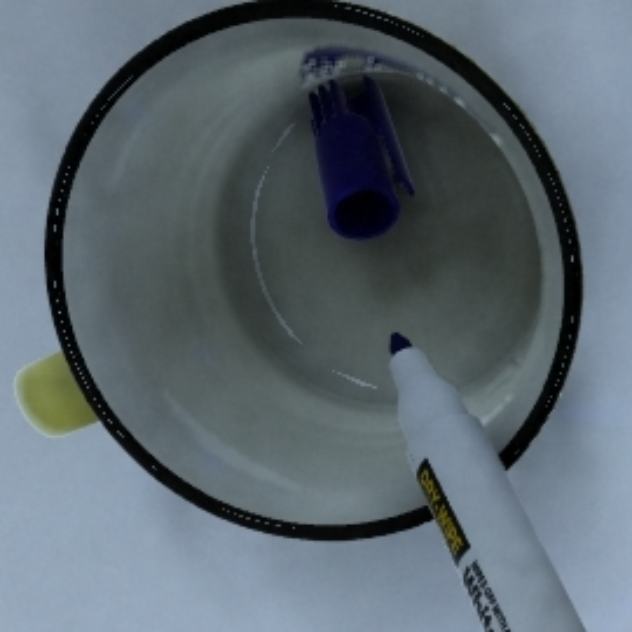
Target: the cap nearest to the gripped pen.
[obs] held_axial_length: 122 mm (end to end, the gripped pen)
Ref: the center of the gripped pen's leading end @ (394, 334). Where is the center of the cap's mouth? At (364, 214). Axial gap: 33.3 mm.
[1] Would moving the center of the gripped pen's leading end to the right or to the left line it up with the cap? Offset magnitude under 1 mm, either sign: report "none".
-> none
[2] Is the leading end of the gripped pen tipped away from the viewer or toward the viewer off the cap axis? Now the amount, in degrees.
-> away, 2°
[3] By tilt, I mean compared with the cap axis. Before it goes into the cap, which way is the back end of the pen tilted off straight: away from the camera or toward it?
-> The back end is tilted 2° toward the camera.
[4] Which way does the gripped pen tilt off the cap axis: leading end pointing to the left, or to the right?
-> left
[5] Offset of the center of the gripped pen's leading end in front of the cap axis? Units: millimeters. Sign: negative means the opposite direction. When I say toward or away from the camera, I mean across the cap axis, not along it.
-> -1.9
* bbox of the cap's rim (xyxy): [334, 190, 393, 236]
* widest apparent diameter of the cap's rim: 61 px
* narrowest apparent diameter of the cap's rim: 45 px
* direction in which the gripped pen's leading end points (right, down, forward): [-0.37, -0.73, 0.57]
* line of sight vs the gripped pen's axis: 49°
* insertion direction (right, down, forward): [-0.23, -0.79, 0.57]
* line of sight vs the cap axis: 43°
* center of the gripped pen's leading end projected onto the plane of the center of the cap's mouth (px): (365, 220)
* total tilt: 9°
